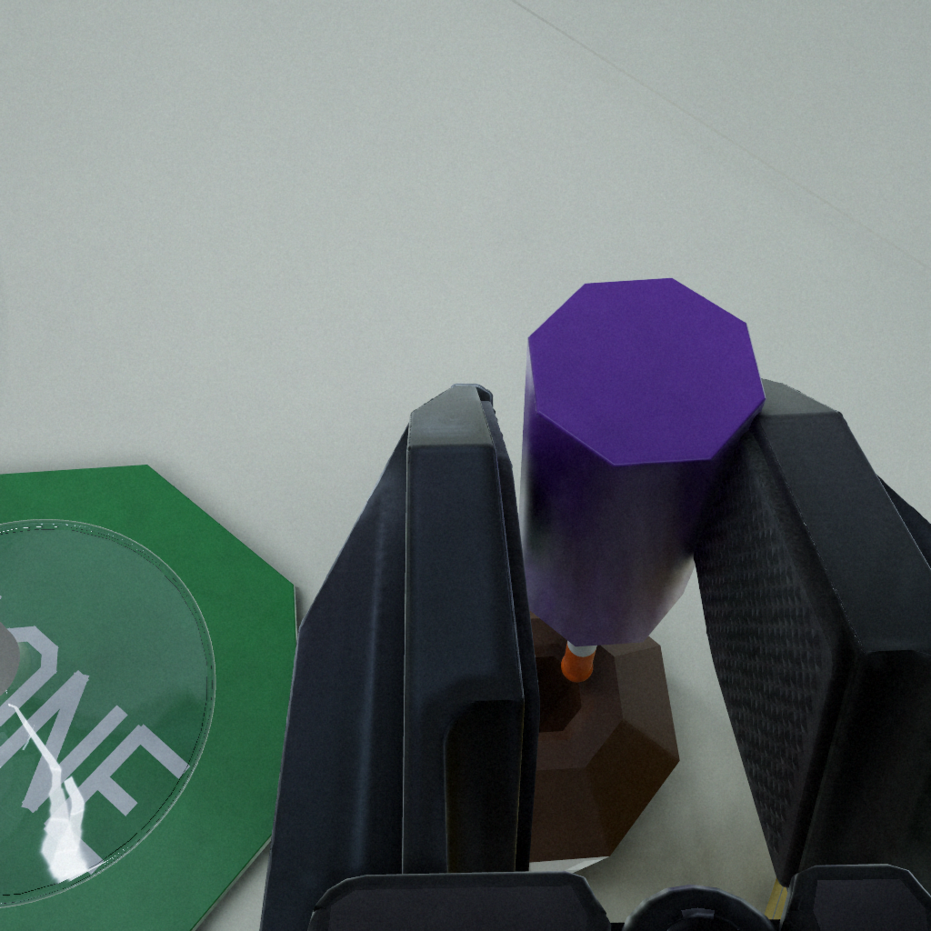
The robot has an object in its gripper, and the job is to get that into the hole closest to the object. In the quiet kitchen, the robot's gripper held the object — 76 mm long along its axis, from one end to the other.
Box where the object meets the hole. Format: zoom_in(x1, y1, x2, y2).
zoom_in(430, 490, 700, 760)
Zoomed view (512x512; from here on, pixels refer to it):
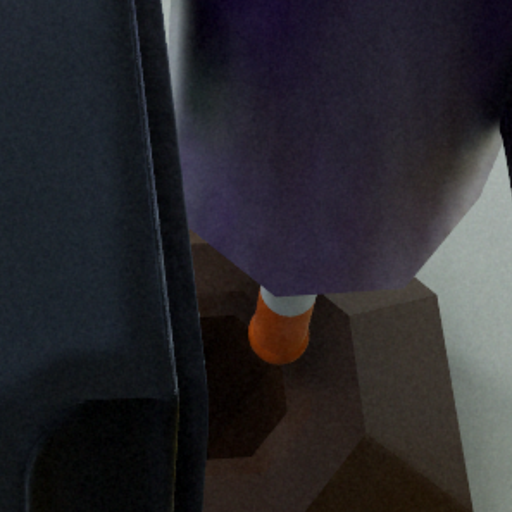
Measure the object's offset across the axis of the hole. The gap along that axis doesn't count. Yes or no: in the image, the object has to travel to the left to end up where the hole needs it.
Yes
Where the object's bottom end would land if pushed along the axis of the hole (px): (273, 347)
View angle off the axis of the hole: 16°
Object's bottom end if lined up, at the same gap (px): (219, 377)
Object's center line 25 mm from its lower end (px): (304, 220)
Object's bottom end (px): (276, 343)
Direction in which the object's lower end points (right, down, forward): [0.02, 0.50, 0.87]
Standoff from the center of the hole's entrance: 1.4 mm
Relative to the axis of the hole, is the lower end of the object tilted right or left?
Right
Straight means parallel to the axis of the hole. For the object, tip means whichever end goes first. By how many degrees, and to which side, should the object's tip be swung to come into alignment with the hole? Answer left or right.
6 degrees, left
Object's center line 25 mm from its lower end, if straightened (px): (345, 243)
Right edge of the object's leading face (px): (304, 343)
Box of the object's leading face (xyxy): [248, 316, 304, 370]
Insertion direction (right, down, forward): [-0.08, 0.44, 0.89]
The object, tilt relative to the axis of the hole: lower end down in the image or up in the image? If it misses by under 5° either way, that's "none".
none
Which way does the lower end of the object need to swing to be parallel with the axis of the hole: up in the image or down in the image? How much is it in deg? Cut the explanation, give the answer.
3° up
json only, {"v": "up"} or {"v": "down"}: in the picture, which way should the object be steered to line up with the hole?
{"v": "down"}
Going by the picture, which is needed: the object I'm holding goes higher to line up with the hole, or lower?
lower
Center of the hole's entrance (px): (216, 382)
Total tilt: 7°
